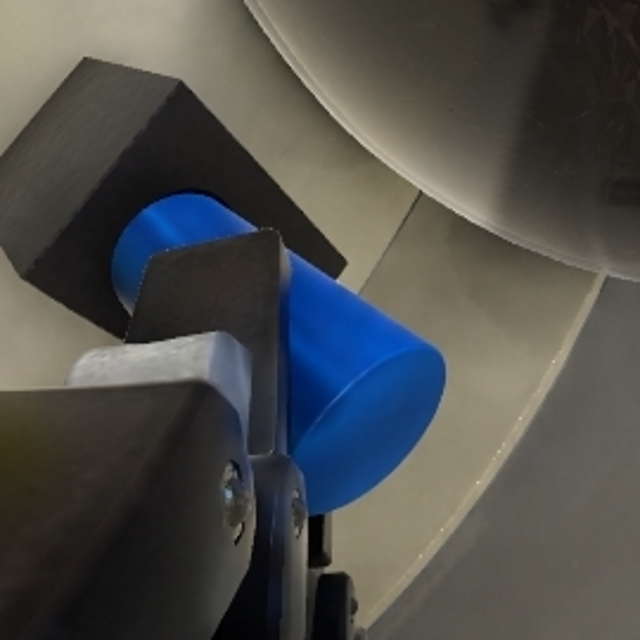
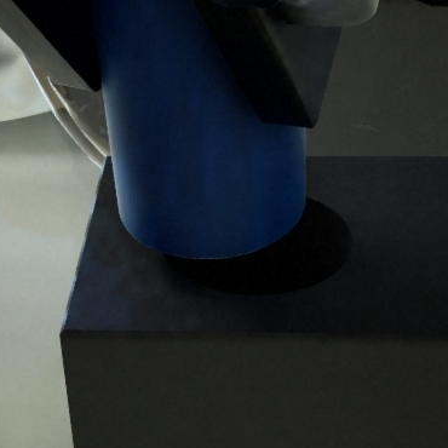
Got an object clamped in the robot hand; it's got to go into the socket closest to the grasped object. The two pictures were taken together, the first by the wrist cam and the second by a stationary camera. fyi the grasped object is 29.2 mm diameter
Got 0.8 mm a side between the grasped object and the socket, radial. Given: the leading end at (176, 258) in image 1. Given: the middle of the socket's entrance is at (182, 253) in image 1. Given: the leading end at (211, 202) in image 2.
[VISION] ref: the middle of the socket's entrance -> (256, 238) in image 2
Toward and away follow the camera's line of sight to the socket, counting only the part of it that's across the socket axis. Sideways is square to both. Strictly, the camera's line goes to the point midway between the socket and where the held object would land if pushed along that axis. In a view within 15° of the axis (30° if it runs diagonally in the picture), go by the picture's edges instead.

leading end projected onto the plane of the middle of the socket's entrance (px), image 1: (158, 244)
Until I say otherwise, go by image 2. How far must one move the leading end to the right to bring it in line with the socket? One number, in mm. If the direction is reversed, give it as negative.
7.0
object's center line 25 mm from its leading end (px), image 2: (202, 58)
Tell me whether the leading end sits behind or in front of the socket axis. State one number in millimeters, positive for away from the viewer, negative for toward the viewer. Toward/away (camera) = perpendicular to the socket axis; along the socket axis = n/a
-1.7
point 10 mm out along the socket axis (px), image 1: (206, 270)
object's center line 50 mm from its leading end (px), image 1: (329, 400)
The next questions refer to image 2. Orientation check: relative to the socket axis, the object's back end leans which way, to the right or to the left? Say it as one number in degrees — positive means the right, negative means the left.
-2
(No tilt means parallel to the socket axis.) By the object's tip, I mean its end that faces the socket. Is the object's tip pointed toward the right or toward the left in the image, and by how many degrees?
Toward the right, 2°
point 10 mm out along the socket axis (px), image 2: (256, 184)
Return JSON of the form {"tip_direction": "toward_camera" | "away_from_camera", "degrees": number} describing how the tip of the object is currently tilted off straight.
{"tip_direction": "away_from_camera", "degrees": 4}
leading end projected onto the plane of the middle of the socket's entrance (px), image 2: (212, 244)
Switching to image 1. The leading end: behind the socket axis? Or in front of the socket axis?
in front
